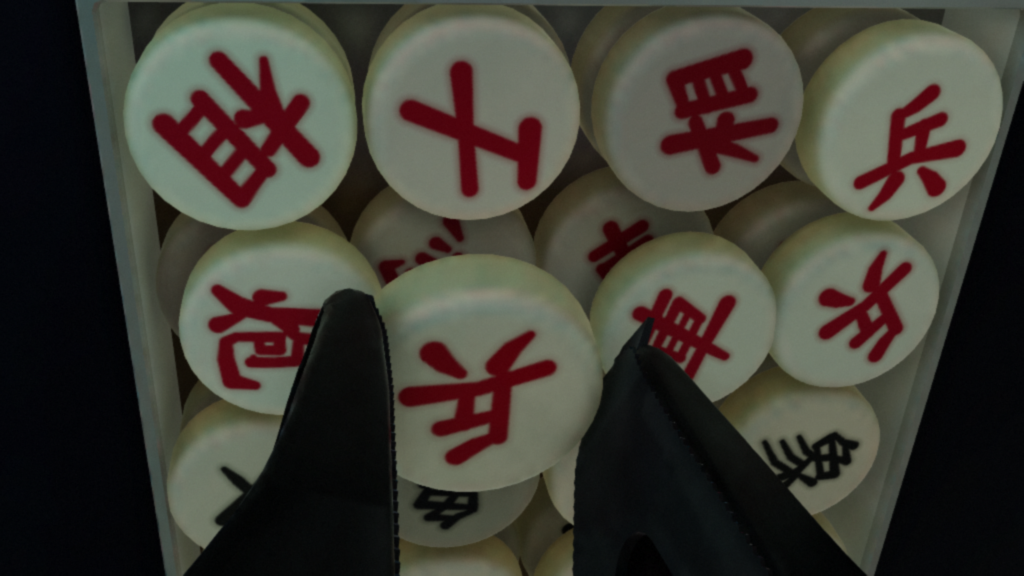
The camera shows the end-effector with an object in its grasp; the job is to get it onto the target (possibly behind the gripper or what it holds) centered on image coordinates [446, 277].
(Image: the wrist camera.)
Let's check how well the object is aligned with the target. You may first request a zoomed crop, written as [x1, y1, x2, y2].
[260, 0, 820, 560]
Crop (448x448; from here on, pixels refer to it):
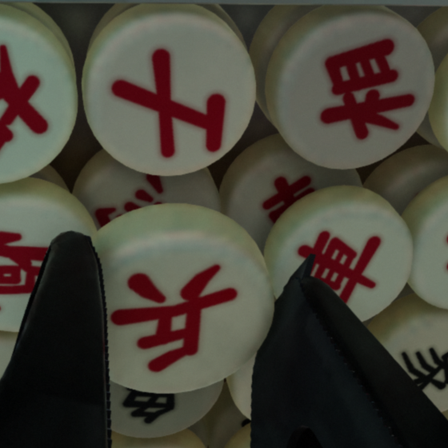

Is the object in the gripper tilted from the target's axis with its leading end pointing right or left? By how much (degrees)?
Right, 3.5°

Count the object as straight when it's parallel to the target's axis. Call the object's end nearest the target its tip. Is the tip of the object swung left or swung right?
It's swung right.

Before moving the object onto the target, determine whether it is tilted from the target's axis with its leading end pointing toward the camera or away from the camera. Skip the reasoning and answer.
Toward

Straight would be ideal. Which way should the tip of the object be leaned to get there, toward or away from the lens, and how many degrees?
Away from the lens, 3.2°

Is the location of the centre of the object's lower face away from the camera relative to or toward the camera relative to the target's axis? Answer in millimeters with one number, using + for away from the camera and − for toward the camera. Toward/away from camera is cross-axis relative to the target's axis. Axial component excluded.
-8.2

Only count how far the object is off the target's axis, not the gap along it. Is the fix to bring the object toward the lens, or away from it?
Away from the lens, 8.2 mm.
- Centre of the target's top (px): (149, 222)
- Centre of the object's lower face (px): (168, 280)
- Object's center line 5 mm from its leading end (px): (171, 303)
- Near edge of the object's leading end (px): (147, 200)
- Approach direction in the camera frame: [-0.17, -0.48, 0.86]
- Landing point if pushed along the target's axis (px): (142, 180)
